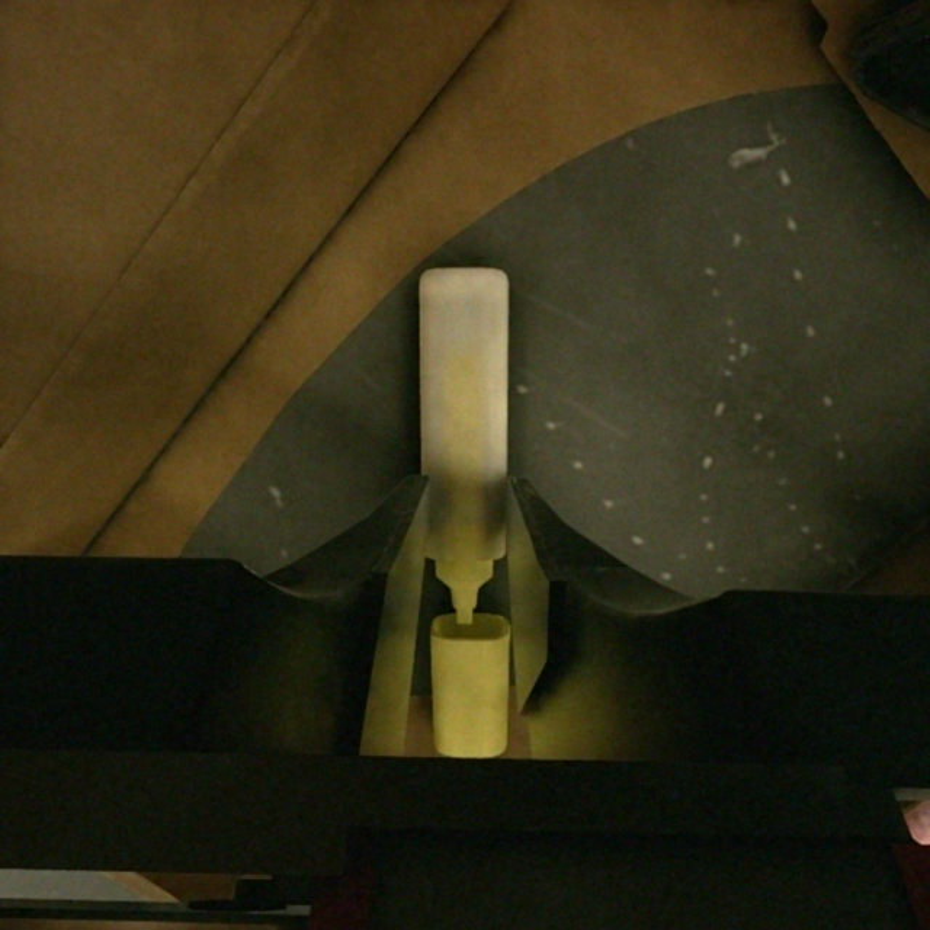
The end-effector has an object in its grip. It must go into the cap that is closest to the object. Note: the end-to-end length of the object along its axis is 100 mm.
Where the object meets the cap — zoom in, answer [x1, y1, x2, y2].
[350, 510, 510, 670]
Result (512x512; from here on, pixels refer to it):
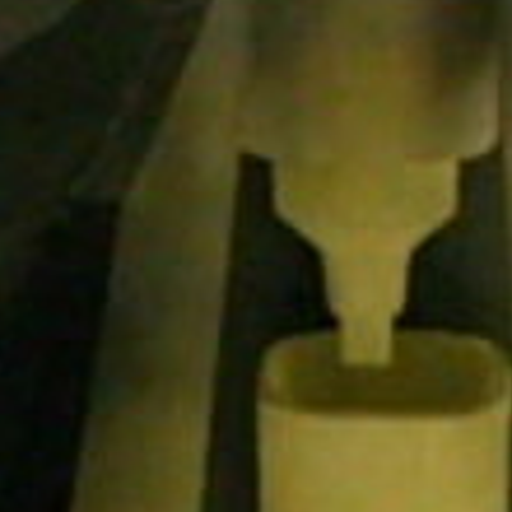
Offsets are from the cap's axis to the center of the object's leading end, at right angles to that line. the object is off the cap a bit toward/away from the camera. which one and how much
toward, 1.7 mm
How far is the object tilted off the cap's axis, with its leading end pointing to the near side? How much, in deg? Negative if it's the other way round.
2
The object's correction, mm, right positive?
1.7 mm
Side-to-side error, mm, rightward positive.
-1.7 mm
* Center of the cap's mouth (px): (384, 372)
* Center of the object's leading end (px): (365, 361)
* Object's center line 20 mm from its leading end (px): (365, 160)
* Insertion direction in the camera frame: [0.01, 0.97, 0.25]
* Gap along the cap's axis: 2.2 mm
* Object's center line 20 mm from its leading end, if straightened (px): (364, 162)
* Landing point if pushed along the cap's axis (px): (365, 382)
